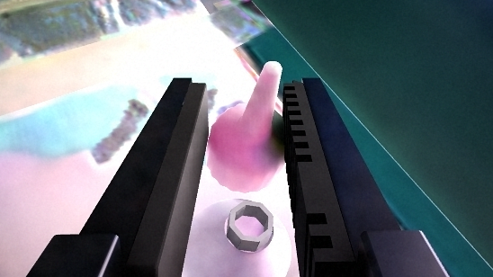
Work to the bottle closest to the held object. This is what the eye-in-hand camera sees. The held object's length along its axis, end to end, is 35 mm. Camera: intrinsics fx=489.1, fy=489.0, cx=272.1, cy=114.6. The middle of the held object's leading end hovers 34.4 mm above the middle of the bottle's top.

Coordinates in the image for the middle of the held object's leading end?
(244, 158)
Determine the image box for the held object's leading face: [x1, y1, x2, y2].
[205, 123, 282, 195]
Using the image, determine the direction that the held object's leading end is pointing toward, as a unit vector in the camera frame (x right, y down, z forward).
[-0.16, 0.47, 0.87]
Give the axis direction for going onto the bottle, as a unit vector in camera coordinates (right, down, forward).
[-0.21, 0.63, 0.75]
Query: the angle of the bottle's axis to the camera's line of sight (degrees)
29°
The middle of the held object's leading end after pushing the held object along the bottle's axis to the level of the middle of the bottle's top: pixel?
(222, 231)
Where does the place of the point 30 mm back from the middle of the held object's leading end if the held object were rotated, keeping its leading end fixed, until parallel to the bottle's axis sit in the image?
(274, 56)
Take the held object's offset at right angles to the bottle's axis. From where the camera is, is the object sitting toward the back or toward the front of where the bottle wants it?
front
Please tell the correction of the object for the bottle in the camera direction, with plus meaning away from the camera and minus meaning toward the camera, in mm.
+5.8 mm
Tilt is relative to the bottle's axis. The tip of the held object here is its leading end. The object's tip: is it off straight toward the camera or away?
Away, by 12°.
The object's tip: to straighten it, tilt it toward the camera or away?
Toward, by 12°.
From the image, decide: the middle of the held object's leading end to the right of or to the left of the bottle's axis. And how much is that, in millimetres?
left, 6.4 mm
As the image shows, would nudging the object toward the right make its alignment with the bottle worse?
No
